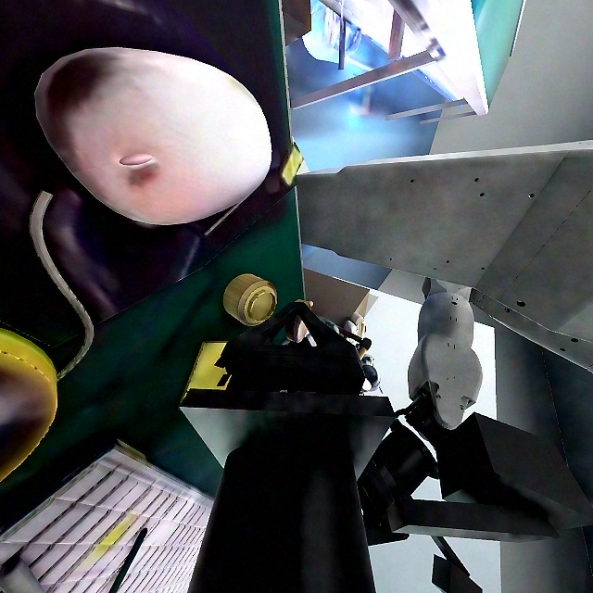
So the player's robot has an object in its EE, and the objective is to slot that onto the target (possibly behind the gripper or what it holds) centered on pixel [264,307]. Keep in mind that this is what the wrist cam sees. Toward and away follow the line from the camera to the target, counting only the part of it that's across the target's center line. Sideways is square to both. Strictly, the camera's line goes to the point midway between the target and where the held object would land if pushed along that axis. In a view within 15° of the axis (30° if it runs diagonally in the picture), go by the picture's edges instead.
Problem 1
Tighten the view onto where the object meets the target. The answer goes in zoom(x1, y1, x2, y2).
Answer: zoom(230, 270, 330, 370)
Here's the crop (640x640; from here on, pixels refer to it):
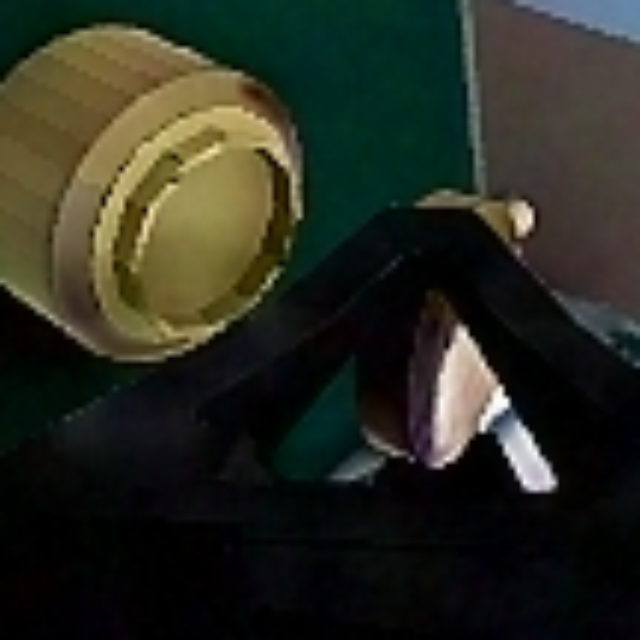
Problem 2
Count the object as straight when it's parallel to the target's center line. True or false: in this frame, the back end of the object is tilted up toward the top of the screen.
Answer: True
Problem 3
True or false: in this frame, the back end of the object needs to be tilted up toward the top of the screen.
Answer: False
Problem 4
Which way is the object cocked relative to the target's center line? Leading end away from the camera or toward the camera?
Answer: Toward
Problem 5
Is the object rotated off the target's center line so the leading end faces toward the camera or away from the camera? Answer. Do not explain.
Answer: Toward
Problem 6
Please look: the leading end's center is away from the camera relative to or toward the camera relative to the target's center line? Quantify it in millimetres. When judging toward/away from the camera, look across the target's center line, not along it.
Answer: Away, 13.4 mm
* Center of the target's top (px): (222, 239)
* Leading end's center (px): (420, 320)
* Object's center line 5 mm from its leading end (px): (450, 328)
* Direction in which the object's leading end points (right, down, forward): [-0.89, -0.18, 0.42]
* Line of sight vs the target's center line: 49 deg
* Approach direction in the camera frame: [-0.76, -0.34, 0.54]
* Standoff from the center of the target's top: 30.7 mm
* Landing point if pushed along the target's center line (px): (281, 243)
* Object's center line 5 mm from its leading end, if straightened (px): (446, 334)
